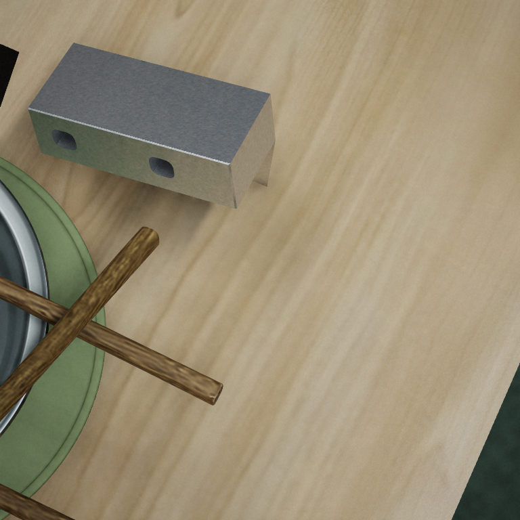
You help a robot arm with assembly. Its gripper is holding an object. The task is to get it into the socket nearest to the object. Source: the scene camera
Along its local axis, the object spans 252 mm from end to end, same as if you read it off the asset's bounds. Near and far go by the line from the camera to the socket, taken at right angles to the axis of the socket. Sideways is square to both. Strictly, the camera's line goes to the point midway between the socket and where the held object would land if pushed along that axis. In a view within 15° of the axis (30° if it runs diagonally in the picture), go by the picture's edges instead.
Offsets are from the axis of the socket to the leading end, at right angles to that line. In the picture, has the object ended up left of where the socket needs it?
No
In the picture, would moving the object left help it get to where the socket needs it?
Yes
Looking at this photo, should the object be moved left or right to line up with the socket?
It should be moved left.
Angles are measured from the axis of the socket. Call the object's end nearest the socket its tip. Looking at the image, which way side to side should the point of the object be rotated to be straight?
Left
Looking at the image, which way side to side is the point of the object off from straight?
Right
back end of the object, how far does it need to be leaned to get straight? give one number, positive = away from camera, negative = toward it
+3°
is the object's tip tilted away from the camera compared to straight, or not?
yes
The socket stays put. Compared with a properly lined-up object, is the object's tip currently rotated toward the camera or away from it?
The tip is rotated 3° away from the camera.
